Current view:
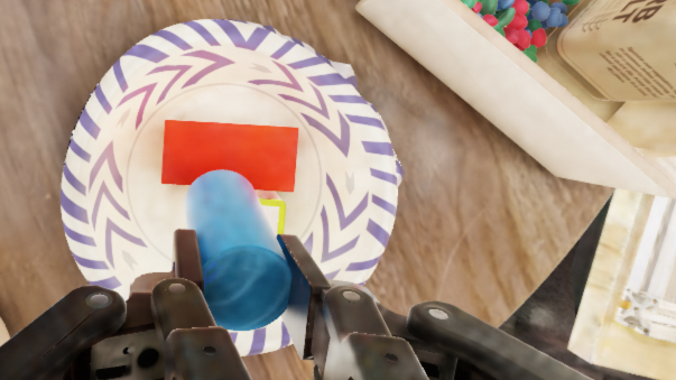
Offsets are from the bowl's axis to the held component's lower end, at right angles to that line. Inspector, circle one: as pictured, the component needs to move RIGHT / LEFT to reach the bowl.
Right
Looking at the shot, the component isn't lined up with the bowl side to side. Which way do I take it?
Right
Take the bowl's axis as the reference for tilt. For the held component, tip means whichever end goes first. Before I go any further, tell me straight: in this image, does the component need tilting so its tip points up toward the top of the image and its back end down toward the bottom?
No
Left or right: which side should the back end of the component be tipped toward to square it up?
Left
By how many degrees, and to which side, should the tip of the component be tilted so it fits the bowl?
3° to the right
